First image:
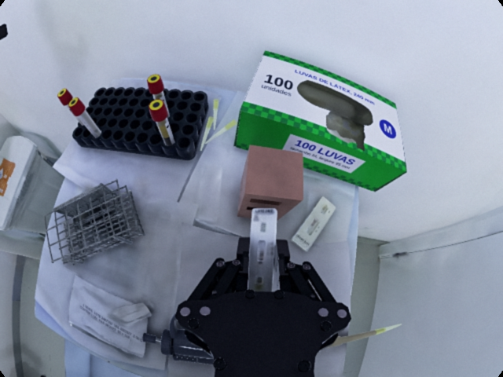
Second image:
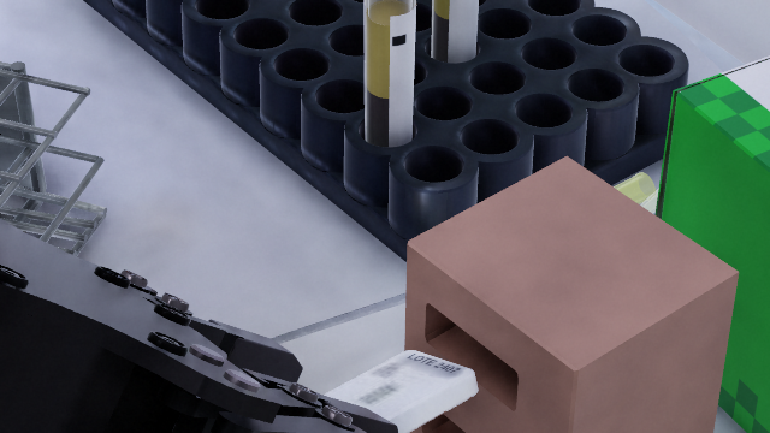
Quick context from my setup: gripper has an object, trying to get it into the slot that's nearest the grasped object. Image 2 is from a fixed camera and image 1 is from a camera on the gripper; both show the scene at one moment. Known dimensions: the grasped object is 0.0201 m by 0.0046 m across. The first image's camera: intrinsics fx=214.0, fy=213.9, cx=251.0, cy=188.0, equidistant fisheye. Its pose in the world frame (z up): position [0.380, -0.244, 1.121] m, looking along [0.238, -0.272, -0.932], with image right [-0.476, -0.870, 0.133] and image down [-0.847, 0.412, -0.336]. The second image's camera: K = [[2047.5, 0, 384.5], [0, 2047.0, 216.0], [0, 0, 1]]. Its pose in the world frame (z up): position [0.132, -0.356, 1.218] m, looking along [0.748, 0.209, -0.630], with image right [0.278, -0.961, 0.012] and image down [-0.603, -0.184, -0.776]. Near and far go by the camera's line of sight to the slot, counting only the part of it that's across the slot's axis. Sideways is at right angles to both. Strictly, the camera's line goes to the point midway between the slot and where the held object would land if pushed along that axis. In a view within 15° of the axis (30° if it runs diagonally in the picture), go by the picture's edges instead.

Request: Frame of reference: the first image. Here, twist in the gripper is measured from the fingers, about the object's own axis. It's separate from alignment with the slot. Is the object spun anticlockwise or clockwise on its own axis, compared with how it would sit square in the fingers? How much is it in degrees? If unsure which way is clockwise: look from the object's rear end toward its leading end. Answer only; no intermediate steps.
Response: Anticlockwise, 15.1 degrees

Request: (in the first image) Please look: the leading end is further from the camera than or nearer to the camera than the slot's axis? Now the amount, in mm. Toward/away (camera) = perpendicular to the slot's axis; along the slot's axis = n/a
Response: 0.0 mm

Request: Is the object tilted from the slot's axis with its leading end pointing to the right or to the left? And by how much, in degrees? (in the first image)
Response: Left, 0.5 degrees

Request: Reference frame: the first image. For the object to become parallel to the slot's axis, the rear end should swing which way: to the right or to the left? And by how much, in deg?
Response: Left, 0.5 degrees

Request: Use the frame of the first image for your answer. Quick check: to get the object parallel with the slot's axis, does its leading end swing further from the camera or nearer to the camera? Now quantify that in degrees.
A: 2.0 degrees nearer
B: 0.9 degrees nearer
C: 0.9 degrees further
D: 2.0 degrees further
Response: A

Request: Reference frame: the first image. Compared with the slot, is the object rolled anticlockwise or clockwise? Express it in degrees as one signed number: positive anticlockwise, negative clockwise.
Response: +21.8

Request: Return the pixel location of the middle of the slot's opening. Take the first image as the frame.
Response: (265, 202)

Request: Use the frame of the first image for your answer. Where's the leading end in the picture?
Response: (264, 209)

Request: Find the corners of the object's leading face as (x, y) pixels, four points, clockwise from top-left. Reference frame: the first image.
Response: (252, 208), (276, 208), (277, 209), (253, 209)

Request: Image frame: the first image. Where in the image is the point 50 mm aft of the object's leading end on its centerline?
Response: (260, 271)

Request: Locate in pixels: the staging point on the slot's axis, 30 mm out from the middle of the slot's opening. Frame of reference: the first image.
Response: (263, 238)

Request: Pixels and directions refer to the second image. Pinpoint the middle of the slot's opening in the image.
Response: (470, 356)

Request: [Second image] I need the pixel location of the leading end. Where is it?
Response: (445, 369)

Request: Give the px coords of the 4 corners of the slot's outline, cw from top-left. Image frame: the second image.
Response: (426, 301), (518, 373), (515, 413), (424, 340)

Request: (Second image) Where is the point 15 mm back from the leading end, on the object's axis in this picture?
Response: (384, 403)

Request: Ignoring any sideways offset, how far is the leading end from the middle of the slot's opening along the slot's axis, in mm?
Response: 5.8 mm

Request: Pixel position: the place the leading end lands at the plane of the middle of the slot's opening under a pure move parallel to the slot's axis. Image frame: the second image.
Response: (468, 355)

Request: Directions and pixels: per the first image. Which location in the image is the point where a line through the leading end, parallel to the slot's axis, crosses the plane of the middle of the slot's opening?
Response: (265, 202)

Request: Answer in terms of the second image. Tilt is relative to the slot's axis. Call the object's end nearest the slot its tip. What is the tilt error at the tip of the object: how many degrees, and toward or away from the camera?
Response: 1.7° away from the camera

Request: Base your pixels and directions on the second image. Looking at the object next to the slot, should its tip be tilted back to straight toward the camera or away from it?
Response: Its tip should be tilted back toward the camera.
